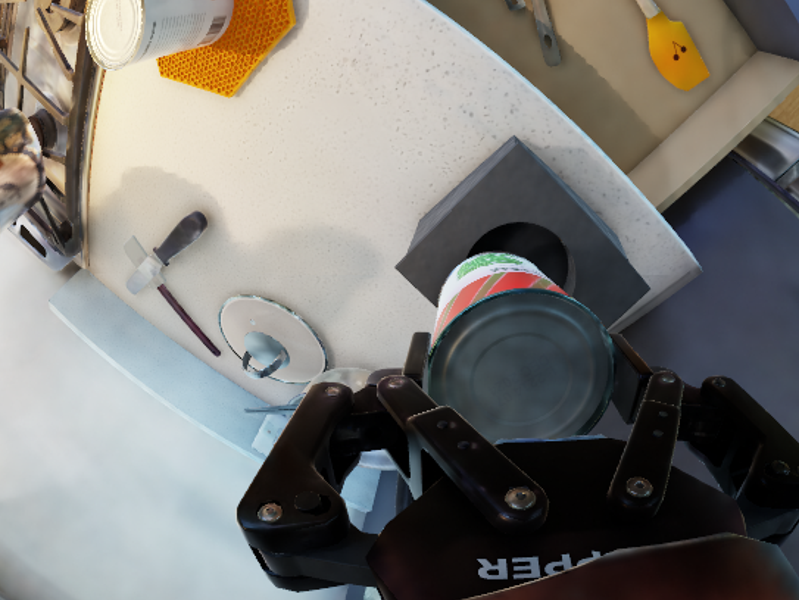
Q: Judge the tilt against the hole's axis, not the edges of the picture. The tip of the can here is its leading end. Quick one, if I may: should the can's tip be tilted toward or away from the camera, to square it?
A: Toward
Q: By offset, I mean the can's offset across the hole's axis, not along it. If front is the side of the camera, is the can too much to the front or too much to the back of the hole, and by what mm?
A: Too much to the back, 11.0 mm.
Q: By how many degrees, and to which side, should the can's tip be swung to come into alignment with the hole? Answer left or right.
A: 6 degrees, right
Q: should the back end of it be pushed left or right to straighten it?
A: left
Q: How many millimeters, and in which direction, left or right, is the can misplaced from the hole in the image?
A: 17.7 mm, left
